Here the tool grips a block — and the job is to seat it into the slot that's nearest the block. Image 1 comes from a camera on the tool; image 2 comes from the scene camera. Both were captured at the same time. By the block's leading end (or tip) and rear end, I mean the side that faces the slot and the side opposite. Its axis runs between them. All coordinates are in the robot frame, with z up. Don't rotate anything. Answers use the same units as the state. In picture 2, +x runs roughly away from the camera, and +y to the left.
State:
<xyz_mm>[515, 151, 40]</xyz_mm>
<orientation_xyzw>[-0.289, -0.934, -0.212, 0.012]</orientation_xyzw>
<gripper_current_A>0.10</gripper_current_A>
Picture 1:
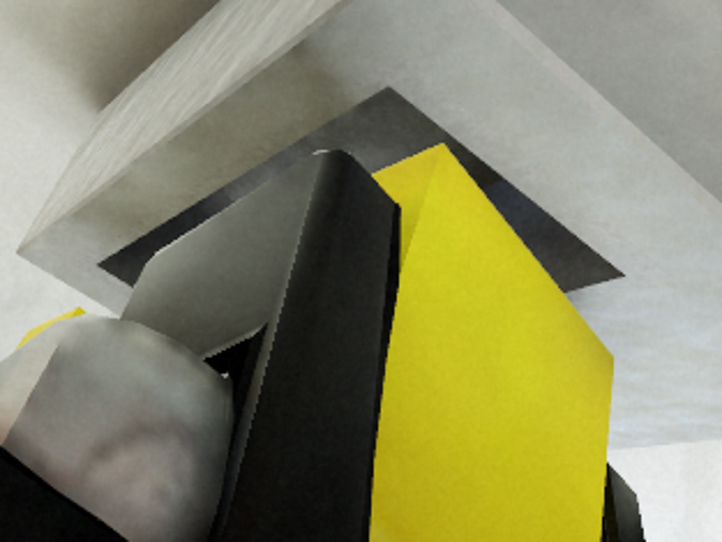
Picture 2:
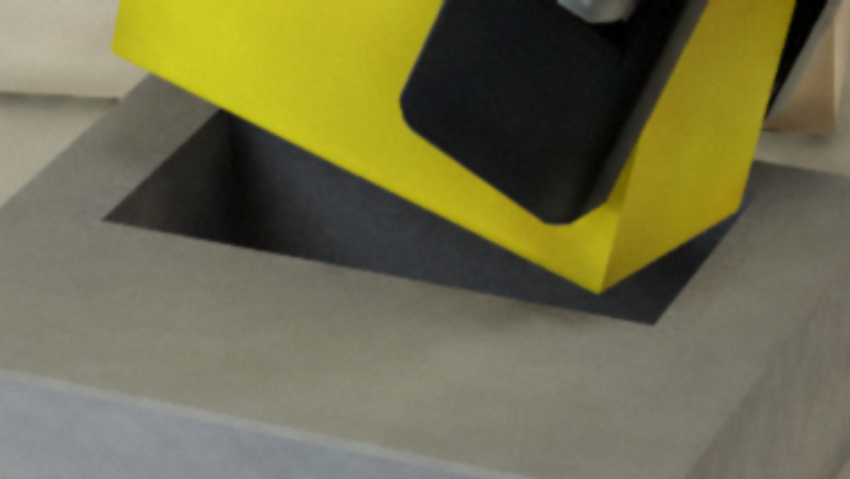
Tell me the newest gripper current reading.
0.10 A
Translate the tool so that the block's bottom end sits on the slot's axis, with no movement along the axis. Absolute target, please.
[515, 151, 40]
